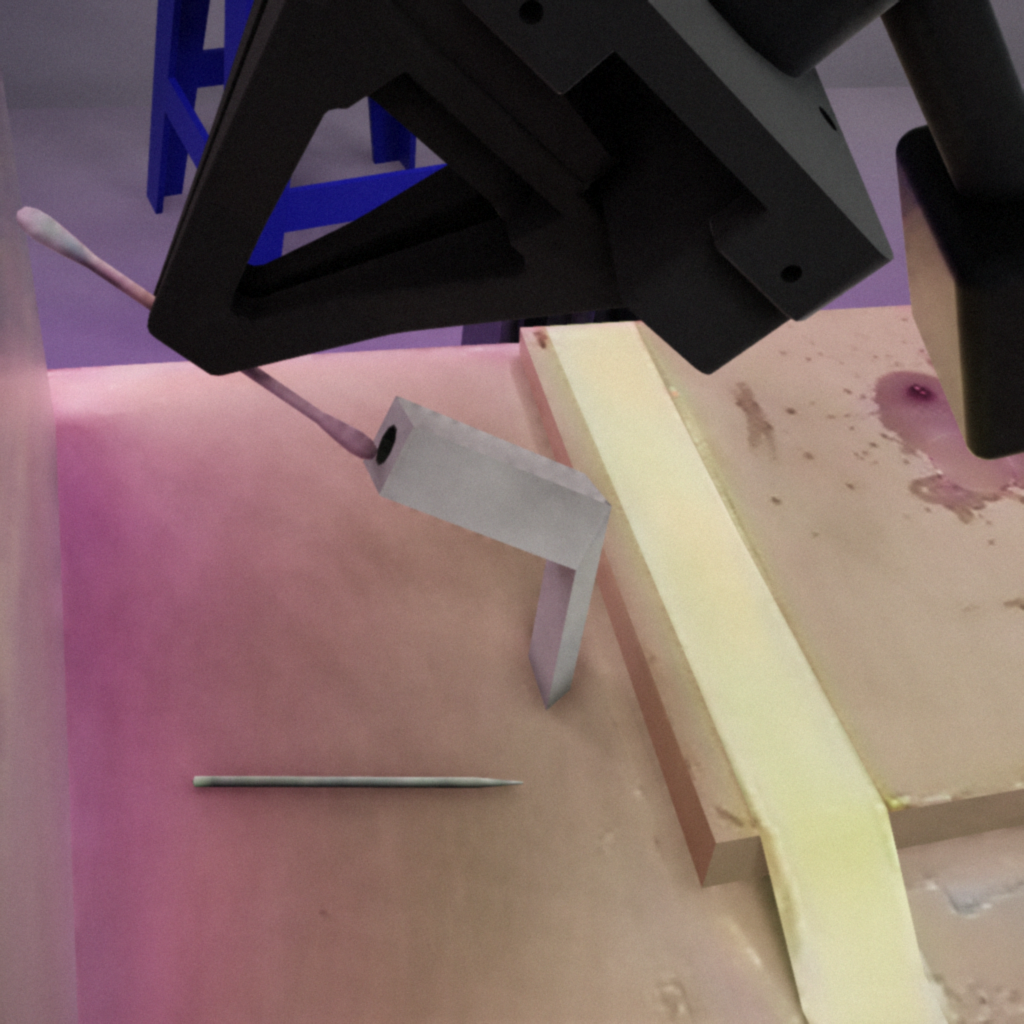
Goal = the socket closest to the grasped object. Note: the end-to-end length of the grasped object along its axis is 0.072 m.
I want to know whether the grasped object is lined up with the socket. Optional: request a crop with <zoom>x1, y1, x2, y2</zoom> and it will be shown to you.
<zoom>190, 290, 460, 560</zoom>
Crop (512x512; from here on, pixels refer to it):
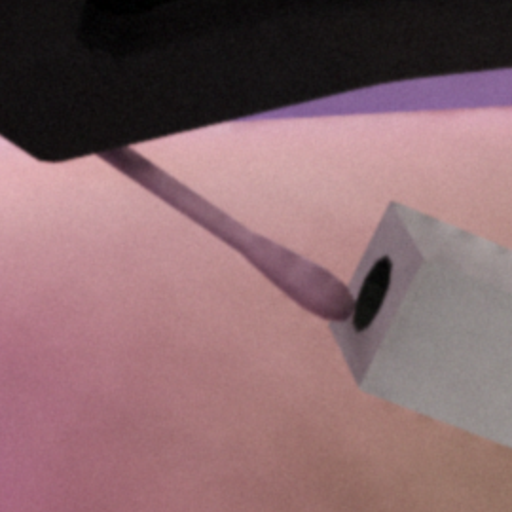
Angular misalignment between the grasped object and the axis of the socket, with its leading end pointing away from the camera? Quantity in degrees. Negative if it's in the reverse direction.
10
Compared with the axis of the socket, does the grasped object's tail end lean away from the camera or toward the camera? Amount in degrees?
Toward, 10°
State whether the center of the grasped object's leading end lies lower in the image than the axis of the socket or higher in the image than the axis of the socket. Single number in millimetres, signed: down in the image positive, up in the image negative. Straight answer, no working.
2.5
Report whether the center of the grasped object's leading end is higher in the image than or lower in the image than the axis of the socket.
Lower
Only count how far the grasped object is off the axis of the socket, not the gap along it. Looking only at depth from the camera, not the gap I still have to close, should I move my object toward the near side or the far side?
Toward the near side.
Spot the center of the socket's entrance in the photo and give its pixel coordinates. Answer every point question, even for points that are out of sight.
[372, 293]
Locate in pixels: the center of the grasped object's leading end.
[350, 313]
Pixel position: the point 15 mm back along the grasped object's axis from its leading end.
[229, 229]
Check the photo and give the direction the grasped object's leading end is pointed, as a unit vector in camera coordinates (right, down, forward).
[0.68, 0.48, 0.55]
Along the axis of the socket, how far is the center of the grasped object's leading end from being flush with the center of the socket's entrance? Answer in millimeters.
0.6 mm
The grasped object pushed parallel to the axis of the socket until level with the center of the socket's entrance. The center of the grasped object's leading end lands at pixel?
[356, 315]
